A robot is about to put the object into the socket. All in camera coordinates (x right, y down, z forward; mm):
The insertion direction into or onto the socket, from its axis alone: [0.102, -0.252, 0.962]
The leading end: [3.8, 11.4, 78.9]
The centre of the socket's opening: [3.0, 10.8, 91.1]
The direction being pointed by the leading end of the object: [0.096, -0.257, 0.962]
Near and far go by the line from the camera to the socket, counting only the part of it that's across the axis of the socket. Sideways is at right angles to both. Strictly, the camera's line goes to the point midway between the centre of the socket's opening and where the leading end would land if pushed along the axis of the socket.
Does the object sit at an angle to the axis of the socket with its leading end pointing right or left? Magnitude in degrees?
0°
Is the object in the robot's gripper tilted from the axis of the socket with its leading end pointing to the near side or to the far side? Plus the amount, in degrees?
0°
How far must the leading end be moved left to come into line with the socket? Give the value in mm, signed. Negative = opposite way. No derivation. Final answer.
+1.7
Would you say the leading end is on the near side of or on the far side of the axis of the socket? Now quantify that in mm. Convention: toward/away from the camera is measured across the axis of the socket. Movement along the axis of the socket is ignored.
Near side, 2.8 mm
